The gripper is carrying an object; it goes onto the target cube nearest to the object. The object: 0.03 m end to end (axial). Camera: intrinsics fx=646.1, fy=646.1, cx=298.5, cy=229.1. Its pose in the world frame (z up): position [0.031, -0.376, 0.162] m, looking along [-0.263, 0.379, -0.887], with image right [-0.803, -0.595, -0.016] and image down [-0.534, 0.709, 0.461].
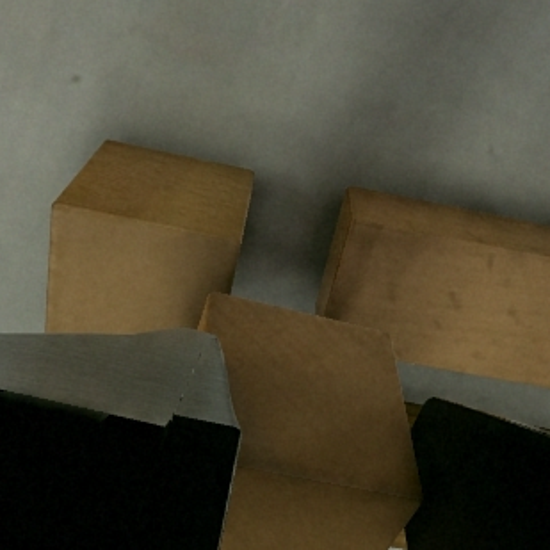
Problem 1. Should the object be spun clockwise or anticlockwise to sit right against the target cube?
anticlockwise

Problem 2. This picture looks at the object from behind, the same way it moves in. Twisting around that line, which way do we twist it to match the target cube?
Counterclockwise.

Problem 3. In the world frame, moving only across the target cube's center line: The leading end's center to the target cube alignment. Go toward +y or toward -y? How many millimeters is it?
+y, 5 mm

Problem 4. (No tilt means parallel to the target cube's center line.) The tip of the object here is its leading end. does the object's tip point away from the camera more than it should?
no

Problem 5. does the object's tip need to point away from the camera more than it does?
yes

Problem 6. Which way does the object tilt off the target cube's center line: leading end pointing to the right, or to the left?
Left

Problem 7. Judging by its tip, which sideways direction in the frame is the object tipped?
Left

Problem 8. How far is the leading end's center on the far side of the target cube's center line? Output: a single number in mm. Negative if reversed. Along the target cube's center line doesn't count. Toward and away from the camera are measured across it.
5

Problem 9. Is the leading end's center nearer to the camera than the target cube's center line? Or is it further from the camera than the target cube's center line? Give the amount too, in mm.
Further, 5 mm

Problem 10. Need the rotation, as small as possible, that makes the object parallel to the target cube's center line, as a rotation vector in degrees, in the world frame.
[4, 5, 0]

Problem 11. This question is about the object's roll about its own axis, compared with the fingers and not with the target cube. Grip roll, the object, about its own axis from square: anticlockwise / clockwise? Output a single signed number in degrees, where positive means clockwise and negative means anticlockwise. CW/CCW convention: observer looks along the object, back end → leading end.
1

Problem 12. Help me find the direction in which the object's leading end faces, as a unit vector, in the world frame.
[0.09, -0.06, -0.99]

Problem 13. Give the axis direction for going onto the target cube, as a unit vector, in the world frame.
[0.00, 0.00, -1.00]
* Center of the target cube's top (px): (136, 300)
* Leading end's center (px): (275, 374)
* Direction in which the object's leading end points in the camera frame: [-0.02, -0.55, 0.83]
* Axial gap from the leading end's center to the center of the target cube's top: 5 mm
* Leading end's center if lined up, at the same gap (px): (129, 317)
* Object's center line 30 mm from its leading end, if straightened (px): (264, 532)
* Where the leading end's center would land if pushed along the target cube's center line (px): (276, 356)
